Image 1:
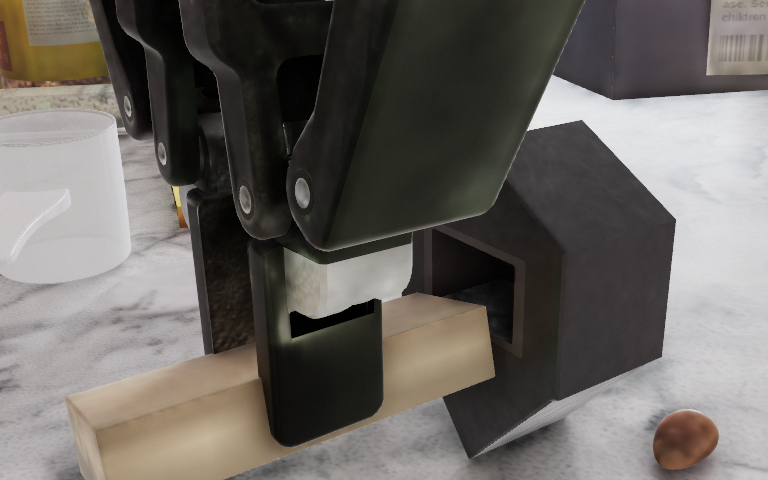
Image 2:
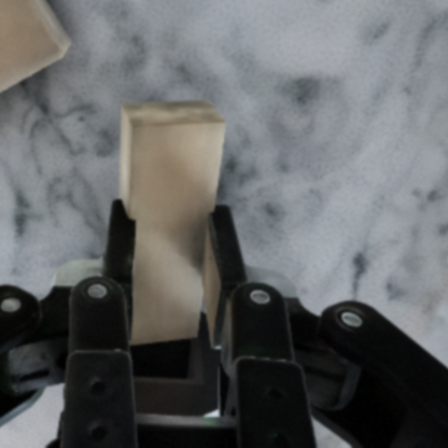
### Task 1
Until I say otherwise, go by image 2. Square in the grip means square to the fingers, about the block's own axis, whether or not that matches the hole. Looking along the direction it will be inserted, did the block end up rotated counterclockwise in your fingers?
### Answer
Yes
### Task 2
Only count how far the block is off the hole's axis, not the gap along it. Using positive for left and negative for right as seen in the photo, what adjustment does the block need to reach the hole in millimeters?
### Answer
+0.8 mm
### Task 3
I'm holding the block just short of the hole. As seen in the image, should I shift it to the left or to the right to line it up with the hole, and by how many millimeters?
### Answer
To the left, 0.8 mm
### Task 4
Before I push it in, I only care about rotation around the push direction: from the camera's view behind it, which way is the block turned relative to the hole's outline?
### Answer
Counterclockwise
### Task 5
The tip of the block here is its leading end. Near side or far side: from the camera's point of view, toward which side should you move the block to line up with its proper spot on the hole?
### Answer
Near side
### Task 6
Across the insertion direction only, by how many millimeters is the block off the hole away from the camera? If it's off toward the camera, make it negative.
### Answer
+10.7 mm
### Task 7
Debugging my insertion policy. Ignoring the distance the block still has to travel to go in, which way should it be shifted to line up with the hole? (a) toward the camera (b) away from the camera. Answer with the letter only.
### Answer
a
